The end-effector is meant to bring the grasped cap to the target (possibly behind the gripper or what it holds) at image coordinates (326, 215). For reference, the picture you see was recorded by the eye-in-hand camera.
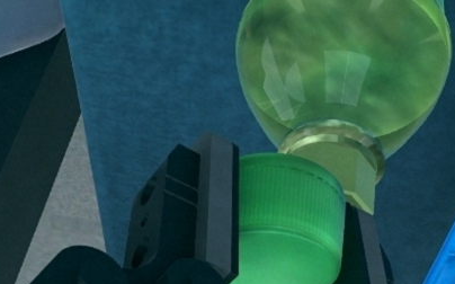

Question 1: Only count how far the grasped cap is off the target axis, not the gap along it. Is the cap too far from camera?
No
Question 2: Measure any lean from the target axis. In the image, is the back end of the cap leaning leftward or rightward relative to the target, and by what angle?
Rightward, 4°
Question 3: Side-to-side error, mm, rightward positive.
-12.7 mm
